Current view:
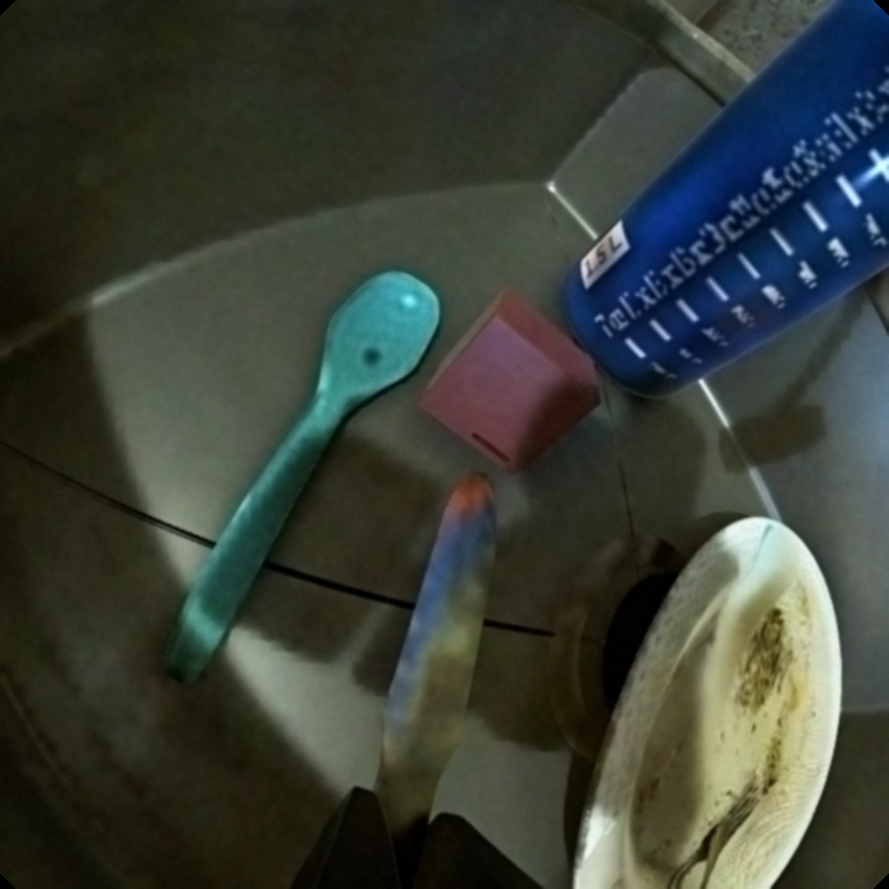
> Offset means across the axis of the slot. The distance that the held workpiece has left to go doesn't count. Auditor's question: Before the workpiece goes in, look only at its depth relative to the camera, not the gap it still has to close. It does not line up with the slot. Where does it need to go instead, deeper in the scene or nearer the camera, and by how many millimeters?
Nearer the camera, 2.8 mm

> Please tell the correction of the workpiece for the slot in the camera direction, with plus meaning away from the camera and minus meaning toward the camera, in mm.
-2.8 mm
